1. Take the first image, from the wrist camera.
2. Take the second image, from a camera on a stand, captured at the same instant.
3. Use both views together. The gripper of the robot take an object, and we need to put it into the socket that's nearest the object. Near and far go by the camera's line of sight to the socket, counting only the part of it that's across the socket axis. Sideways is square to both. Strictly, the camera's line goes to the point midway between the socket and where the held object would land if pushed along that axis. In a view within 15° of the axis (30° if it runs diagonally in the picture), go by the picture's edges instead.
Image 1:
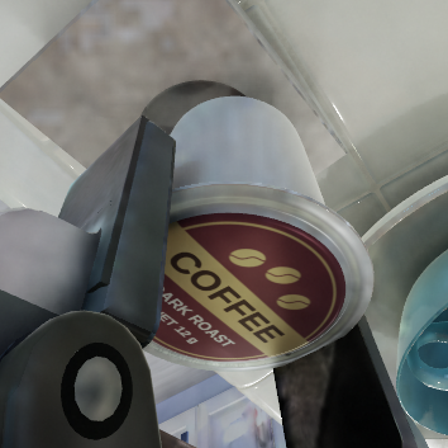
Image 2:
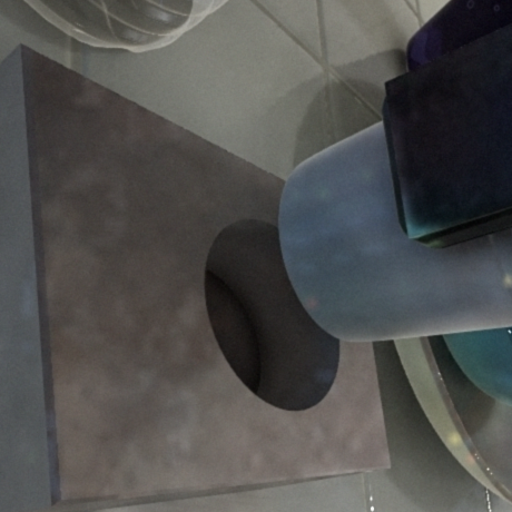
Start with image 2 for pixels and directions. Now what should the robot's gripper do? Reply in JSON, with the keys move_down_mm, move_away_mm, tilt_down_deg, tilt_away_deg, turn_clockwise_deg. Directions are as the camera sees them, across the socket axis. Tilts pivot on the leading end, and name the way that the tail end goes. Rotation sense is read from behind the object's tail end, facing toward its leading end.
{"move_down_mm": 7.7, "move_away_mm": -6.7, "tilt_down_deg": -5, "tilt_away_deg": 3, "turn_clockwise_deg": 0}
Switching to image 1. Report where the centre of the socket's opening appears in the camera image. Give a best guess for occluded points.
(201, 141)
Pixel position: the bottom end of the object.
(234, 153)
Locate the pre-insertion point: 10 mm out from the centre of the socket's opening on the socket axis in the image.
(201, 158)
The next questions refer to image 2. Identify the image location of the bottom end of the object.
(336, 253)
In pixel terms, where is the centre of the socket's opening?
(280, 314)
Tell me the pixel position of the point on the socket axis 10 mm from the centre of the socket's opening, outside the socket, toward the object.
(317, 301)
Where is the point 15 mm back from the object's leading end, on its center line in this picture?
(399, 235)
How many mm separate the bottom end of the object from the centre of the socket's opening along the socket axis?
14.1 mm
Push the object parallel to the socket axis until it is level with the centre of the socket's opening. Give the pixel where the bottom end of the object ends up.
(284, 274)
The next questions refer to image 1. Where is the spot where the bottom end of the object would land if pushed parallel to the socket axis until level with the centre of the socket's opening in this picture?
(231, 130)
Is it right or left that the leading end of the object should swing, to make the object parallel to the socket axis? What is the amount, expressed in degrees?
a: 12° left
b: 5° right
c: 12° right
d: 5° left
d
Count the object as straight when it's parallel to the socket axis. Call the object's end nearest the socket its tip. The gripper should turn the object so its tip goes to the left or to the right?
So the tip goes to the left.
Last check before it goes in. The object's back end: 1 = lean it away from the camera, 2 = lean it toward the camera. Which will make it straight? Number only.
2
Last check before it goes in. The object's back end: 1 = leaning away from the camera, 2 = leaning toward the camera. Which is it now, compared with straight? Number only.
1
